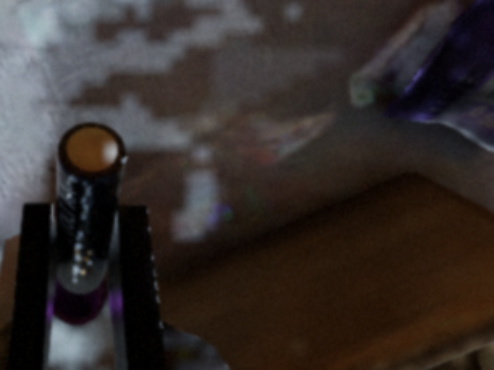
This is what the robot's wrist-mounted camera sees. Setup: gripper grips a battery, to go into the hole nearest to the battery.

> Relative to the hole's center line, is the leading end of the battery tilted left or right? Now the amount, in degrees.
1° right
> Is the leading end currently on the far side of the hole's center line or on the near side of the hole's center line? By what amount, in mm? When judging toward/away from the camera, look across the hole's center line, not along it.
2 mm to the near side
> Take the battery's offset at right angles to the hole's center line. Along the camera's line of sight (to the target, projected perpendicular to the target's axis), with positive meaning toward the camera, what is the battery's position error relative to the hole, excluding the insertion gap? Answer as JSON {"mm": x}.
{"mm": 2}
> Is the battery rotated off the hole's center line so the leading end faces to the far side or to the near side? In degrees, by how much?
1° to the far side
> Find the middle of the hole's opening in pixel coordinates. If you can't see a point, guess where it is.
(75, 288)
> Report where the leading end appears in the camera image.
(80, 268)
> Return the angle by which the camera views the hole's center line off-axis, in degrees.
23
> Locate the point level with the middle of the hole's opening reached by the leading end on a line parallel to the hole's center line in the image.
(74, 295)
